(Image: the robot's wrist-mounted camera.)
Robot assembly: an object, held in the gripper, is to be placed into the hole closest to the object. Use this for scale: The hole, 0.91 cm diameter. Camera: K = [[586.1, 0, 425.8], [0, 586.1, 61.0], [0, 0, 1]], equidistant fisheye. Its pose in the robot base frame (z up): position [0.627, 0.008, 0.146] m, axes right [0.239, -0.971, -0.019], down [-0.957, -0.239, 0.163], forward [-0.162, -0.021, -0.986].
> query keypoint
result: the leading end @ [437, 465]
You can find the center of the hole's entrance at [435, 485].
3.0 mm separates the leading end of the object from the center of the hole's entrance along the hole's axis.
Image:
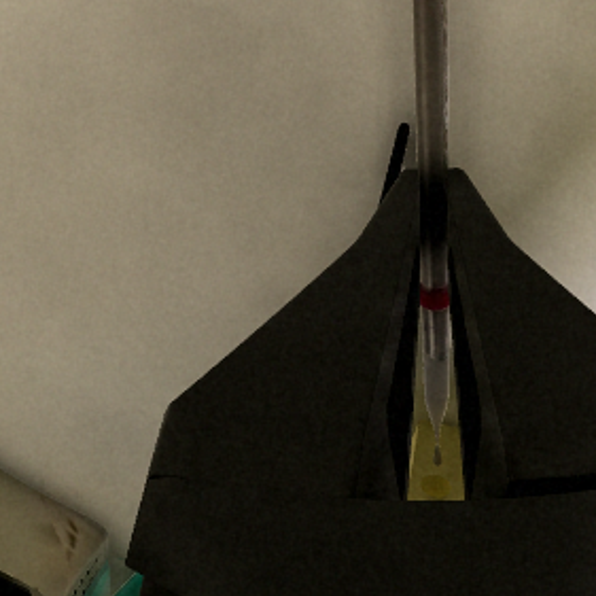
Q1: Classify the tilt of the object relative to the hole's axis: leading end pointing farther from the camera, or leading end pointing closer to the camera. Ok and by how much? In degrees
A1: Farther, 12 degrees

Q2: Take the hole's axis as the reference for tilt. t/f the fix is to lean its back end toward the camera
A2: false

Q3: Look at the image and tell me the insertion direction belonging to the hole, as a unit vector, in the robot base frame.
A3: [-1.00, 0.00, 0.00]

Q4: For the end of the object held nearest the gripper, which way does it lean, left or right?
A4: left

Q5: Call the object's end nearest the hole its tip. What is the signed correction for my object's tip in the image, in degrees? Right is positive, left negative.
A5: -12°

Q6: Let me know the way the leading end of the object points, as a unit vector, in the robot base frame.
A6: [-0.96, -0.25, -0.13]

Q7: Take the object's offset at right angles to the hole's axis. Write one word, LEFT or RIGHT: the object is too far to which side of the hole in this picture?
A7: LEFT

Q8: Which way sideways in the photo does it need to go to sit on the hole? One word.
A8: right

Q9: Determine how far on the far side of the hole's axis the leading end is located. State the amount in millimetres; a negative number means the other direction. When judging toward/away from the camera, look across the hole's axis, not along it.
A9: 5.8

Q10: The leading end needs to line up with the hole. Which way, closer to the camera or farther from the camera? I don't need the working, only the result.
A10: Closer

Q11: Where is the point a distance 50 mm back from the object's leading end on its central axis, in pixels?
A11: [435, 354]

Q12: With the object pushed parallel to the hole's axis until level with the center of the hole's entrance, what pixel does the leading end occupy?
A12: [435, 471]

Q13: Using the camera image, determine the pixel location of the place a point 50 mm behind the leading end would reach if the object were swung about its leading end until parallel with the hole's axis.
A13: [486, 342]

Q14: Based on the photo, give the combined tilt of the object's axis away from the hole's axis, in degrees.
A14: 17 degrees
